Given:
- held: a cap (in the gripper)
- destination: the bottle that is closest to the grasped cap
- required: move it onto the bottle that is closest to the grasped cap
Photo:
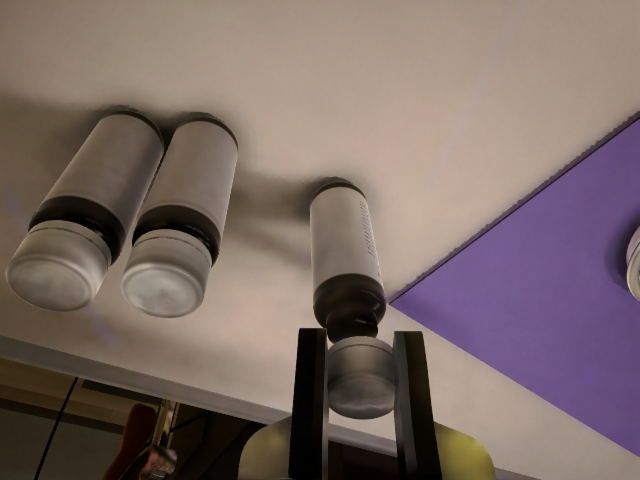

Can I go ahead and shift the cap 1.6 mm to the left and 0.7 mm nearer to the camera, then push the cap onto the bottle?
No. Swing the cap's rear end 4.4° to the right and 5.3° further from the camera, pivoting on its leading end. Then make that move, and guide it straight on.
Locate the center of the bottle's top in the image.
[352, 332]
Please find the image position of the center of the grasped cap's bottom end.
[361, 359]
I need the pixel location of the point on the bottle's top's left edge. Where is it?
[327, 335]
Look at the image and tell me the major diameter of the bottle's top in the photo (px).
51 px
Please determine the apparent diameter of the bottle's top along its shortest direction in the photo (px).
32 px
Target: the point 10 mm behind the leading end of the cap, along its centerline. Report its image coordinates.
[361, 388]
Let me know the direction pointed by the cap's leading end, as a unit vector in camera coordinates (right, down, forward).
[0.05, -0.59, 0.81]
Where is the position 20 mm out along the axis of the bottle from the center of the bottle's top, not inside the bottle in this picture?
[359, 390]
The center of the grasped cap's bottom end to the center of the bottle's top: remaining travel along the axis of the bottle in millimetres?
9.8 mm
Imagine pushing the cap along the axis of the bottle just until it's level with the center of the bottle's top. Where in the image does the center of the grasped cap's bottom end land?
[357, 333]
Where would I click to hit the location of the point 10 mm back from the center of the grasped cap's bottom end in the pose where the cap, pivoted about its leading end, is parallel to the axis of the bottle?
[364, 390]
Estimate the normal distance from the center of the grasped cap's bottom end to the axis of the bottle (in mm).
1.7 mm
